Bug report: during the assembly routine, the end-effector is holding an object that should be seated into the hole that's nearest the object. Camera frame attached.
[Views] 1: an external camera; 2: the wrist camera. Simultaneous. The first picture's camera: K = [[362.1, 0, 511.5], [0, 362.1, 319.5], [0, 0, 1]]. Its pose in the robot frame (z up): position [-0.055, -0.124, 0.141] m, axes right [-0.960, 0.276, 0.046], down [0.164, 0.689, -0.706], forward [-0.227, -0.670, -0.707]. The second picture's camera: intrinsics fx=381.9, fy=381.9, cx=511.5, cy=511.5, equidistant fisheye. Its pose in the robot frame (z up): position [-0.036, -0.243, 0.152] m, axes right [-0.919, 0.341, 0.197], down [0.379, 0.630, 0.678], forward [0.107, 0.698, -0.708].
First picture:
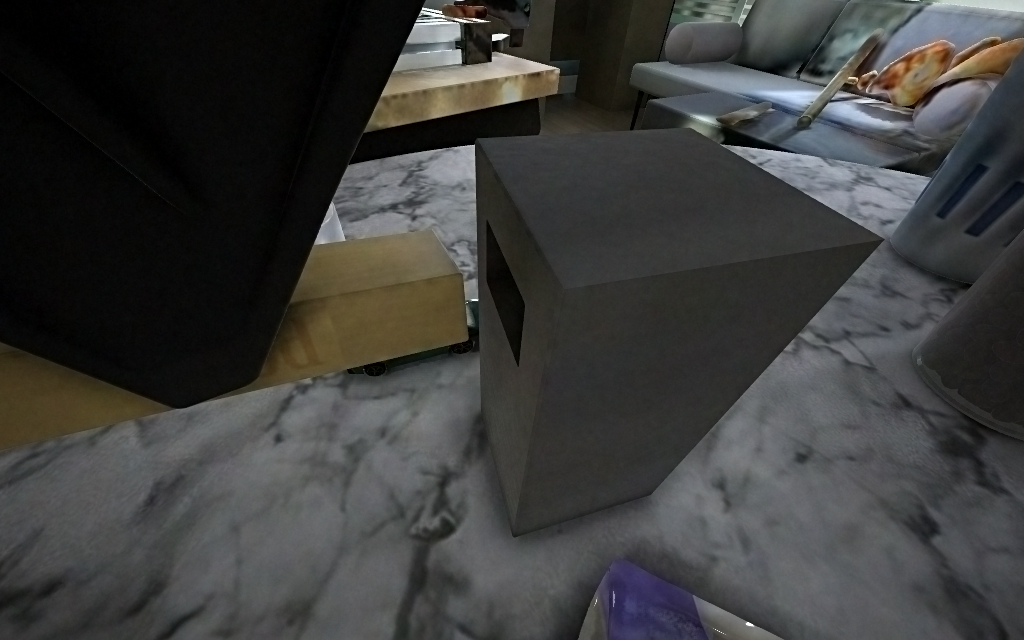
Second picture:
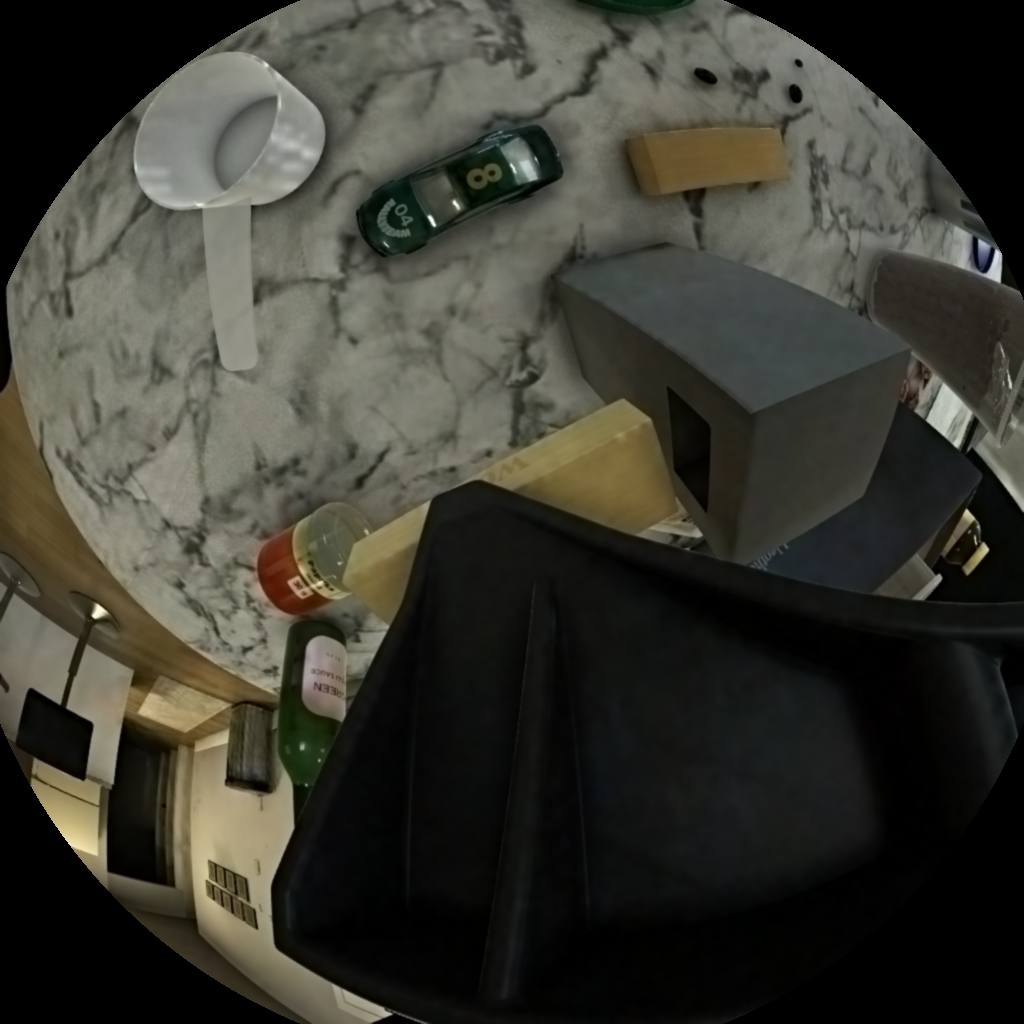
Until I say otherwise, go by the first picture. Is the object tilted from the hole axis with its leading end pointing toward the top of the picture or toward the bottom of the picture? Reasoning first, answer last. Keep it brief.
Leading end at (450, 280)
50 mm back along its center line: (158, 333)
If it were straight, that would be at (171, 319)
The difference has a component of 11.9 px toward the bottom of the picture
At about 5.84 px/mm, that's 11.9 / 5.84 = 2.0 mm
Its back end leans asin(2.0 / 50) = 2° that way, so its leading end points toward the top of the picture
So: Up
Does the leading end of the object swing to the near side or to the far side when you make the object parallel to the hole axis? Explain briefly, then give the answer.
If it were straight, the object would be seen about 85° from end-on
It's seen about 80° from end-on
Its back end leans 85 - 80 = 5° to the near side, so its leading end points to the far side
So: Near side
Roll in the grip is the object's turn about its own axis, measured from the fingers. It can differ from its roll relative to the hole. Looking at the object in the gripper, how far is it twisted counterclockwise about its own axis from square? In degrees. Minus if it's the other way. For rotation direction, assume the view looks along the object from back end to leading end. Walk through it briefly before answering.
Across its leading end, its midline runs from (446, 247) to (453, 310)
Square in the fingers, that would run from (448, 251) to (452, 306)
So it's rolled about 12° counterclockwise
So: 12
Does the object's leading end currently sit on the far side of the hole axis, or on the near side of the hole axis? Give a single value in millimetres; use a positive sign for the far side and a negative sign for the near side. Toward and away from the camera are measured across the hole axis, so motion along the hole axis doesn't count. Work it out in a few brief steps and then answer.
The first picture: leading end at (450, 280), hole at (501, 290)
The second picture: leading end at (653, 454), hole at (689, 451)
Let g be the gap along the axis, d the offset away from the first picture's camera, and s the offset downward in the first picture
s ≈ -3.5 mm
In the first picture it looks 10.4 mm out along the axis: 0.98 g + 0.21 d = 10.4
In the second picture it looks -2.5 mm across the axis (down is positive): -0.99 d - 0.11 s = -2.5
Solving: g = 10.0 mm, d = 2.9 mm
So: 2.9
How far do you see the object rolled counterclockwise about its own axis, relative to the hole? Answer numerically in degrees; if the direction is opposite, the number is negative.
13
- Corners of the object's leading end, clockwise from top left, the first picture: (434, 228), (463, 273), (469, 341), (441, 285)
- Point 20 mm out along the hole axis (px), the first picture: (403, 304)
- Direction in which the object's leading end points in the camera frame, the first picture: [0.93, -0.21, 0.31]
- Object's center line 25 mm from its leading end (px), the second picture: (554, 505)
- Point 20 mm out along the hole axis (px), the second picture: (615, 482)
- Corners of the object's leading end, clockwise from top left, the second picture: (622, 396), (652, 417), (680, 512), (653, 482)
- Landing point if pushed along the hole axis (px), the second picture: (690, 439)
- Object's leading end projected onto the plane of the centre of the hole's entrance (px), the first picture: (496, 274)
